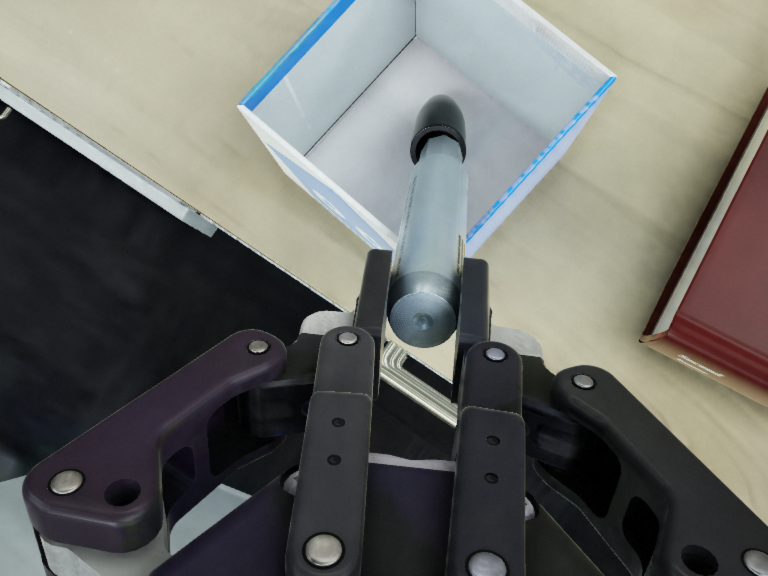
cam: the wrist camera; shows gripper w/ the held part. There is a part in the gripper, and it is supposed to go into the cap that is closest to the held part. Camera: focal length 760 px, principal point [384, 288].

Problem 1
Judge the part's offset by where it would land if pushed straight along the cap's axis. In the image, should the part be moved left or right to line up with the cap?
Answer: Left
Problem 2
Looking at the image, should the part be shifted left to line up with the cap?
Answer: Yes
